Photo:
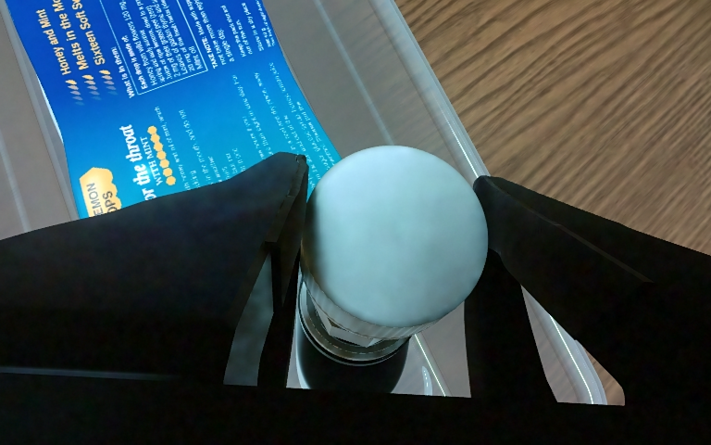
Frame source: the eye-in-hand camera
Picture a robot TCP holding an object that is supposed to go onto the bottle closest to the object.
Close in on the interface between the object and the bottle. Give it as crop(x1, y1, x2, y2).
crop(230, 125, 550, 445)
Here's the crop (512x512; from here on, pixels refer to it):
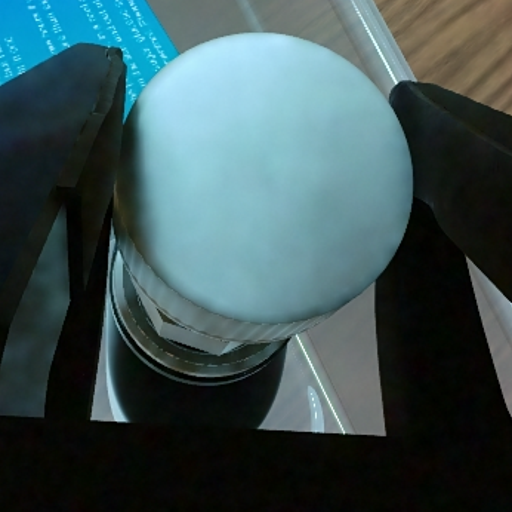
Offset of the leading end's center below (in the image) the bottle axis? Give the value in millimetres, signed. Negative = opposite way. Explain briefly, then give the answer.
Leading end at [246, 207], bottle at [220, 255]
Gap along the axis ≈ 29.4 mm
Pushed straight on, it lands at [219, 266]
Its miss has a component of 11.4 px down in the image
Scale that way ≈ 7.06 px/mm
Offset = 11.4 / 7.06 = 1.6 mm
Answer: 1.6
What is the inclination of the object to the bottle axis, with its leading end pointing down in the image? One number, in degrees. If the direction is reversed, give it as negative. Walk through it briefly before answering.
Leading end at [246, 207]
10 mm back along its center line: [258, 184]
If it were straight, that would be at [259, 179]
The difference has a component of 5.2 px down in the image
At about 9.5 px/mm, that's 5.2 / 9.5 = 0.5 mm
Its top leans asin(0.5 / 10) = 3° that way, so its leading end points up in the image
Answer: -3
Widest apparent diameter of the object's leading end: 269 px
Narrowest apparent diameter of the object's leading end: 259 px
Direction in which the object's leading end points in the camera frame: [-0.08, 0.28, 0.96]
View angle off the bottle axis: 15 degrees
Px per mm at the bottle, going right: 7.1
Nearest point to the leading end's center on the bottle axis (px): [247, 193]
